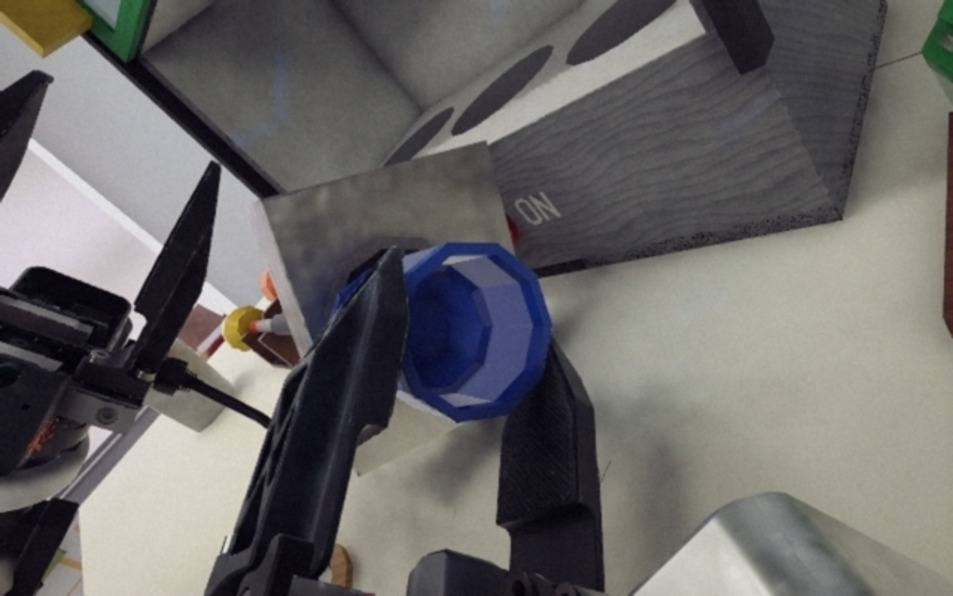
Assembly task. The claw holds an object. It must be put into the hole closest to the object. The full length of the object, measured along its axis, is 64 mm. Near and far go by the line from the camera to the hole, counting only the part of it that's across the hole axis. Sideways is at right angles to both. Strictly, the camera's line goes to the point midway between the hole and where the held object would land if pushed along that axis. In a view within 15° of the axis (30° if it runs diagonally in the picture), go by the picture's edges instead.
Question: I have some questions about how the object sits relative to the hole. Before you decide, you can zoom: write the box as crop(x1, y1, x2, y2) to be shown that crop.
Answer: crop(230, 190, 520, 480)
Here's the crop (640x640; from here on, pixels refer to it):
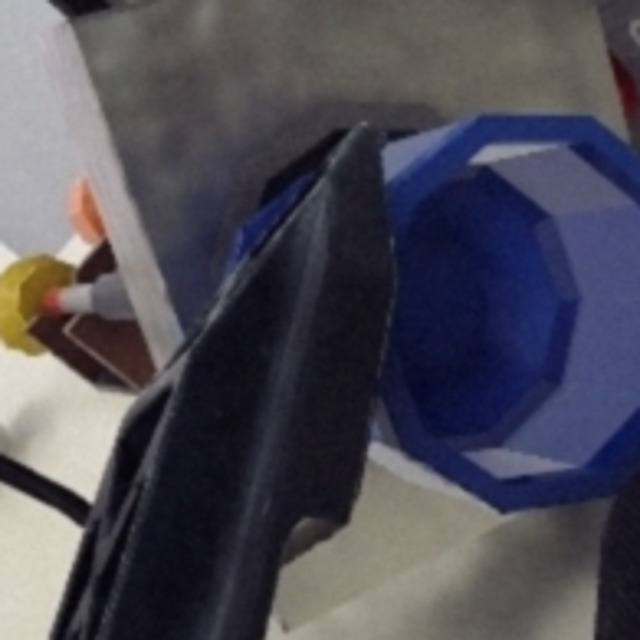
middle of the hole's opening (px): (376, 261)
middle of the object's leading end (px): (351, 307)
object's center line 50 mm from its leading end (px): (494, 308)
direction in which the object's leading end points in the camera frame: [-0.49, 0.05, 0.87]
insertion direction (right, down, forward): [-0.48, -0.09, 0.87]
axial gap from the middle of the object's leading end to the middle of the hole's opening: 4.6 mm
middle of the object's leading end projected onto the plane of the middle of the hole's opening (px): (342, 302)
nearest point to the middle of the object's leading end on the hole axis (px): (386, 264)

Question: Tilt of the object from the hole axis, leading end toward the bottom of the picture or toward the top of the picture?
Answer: down

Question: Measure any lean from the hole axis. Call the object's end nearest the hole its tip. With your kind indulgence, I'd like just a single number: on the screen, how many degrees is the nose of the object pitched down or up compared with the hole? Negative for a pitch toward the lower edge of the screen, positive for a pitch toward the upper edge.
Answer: -8°

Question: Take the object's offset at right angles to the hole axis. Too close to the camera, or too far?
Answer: Too close.
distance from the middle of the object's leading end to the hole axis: 8.7 mm
